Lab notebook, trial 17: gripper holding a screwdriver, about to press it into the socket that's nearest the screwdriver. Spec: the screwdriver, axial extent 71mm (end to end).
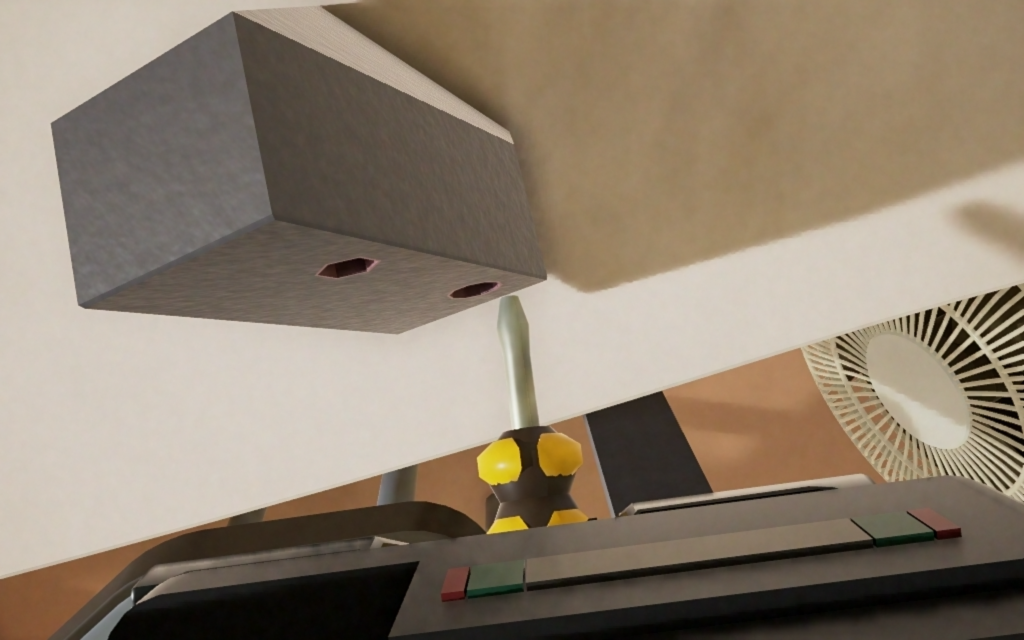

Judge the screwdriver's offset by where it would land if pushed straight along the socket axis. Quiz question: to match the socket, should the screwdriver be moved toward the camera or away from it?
Away from it
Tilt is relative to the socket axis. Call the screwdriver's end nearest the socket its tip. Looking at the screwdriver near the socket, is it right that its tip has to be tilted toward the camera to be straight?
Yes
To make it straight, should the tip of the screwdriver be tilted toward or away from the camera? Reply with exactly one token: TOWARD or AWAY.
TOWARD
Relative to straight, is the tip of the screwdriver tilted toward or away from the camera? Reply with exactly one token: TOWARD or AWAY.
AWAY
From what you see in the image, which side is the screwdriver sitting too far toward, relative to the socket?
The right
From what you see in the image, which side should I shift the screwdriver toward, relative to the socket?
The left
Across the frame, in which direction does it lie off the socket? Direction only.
right
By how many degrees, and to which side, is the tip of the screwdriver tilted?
6° to the right
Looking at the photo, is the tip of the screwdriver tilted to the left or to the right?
To the right.
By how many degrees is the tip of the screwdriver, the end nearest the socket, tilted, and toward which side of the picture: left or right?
6° to the right
